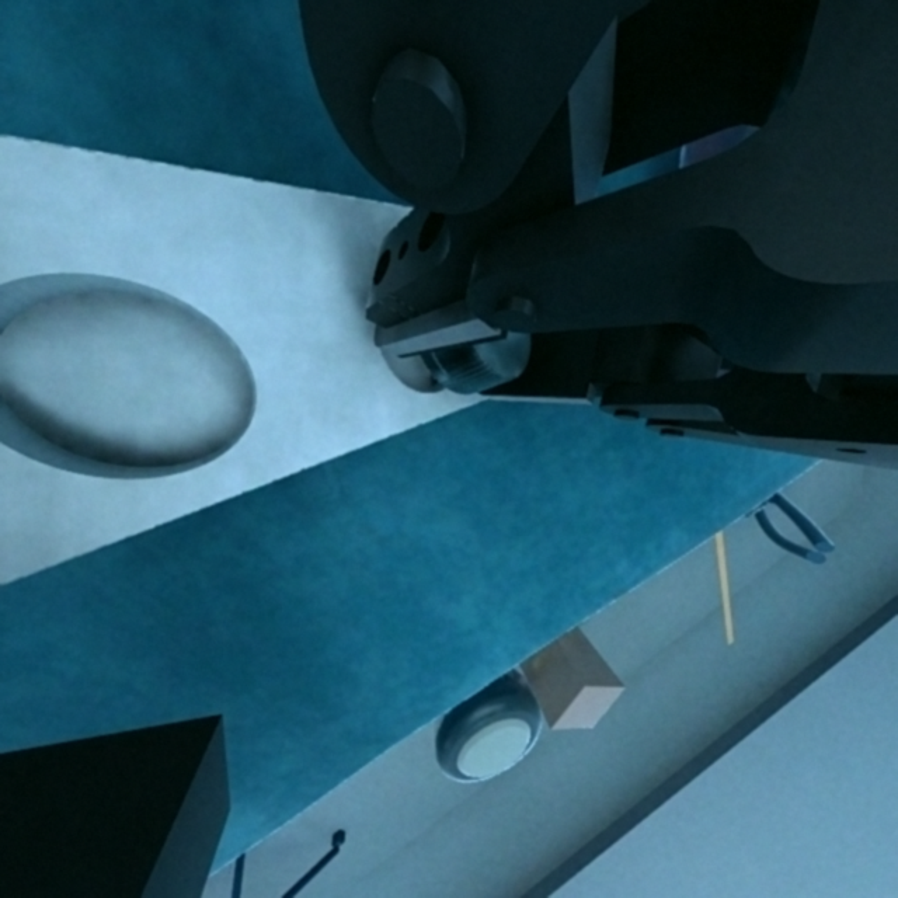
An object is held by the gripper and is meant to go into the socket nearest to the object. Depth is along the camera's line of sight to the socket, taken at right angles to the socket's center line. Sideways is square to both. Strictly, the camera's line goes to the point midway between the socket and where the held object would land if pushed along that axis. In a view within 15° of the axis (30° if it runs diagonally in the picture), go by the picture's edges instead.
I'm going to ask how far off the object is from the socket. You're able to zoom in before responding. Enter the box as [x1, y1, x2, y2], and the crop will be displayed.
[280, 210, 520, 450]
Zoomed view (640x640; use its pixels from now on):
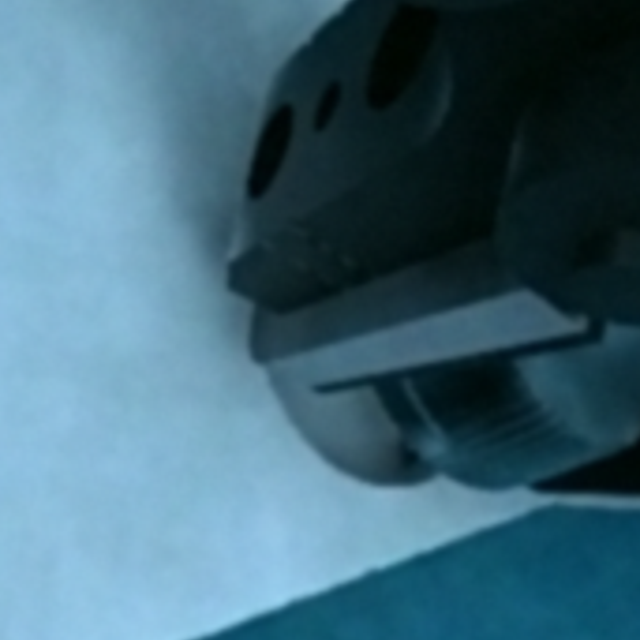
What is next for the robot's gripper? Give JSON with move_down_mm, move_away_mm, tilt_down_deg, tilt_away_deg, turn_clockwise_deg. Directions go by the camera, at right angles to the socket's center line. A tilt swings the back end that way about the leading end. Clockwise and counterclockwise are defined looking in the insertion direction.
{"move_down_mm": -2.9, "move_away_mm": -4.8, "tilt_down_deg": 11, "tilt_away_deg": -9, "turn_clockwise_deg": 0}
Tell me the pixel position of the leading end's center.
(467, 349)
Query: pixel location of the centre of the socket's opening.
(393, 339)
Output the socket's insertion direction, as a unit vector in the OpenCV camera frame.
[-0.64, -0.16, 0.76]
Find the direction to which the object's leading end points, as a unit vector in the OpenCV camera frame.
[-0.69, 0.09, 0.72]
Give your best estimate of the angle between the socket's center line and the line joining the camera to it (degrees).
36.8°
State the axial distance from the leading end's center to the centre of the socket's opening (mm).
6 mm
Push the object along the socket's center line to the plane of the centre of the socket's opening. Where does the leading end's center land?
(432, 358)
